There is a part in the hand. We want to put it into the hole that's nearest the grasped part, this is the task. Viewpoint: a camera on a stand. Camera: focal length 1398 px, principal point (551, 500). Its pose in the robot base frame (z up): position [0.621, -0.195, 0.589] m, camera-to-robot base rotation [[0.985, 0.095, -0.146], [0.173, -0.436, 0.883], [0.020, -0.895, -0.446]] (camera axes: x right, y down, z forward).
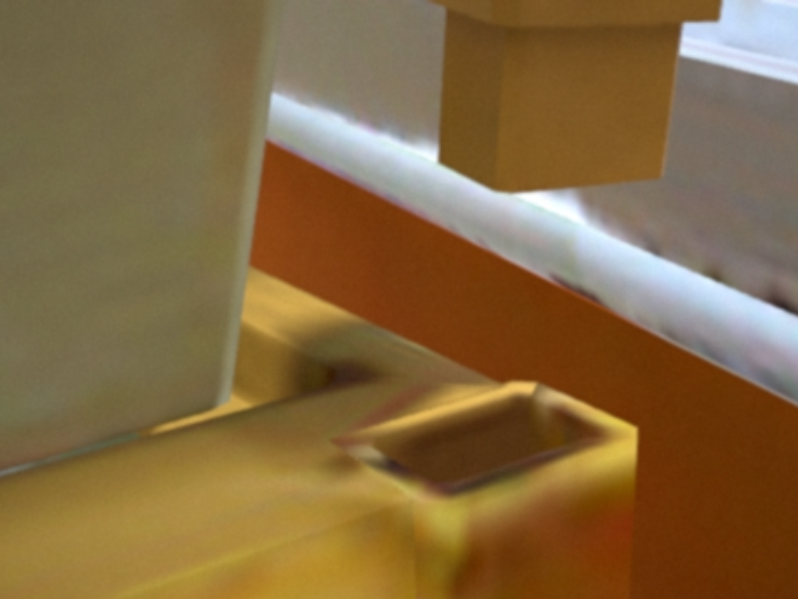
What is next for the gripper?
Swing the part's tail end 4° to the left, pivoting on its leading end. Twist it 5° anticlockwise, as seen from its tail end. Move the part 8.4 mm to the left and 7.1 mm toward the viewer. Then guide it straight in.
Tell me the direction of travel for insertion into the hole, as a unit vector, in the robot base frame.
[0.00, 0.00, -1.00]
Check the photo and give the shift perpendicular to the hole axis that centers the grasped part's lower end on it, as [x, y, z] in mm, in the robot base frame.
[-6.9, -8.6, 0.0]
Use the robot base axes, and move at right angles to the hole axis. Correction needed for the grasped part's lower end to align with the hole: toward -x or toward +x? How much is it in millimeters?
-x, 6.9 mm
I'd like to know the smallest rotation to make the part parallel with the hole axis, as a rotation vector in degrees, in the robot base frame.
[-1, -4, 0]
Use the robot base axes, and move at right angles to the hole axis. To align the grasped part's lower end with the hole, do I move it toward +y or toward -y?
-y
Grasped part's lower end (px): (552, 168)
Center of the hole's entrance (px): (484, 437)
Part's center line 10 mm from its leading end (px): (559, 87)
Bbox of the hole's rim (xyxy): [361, 393, 604, 487]
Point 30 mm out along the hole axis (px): (484, 213)
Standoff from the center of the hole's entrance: 33.9 mm
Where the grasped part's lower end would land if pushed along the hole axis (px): (547, 416)
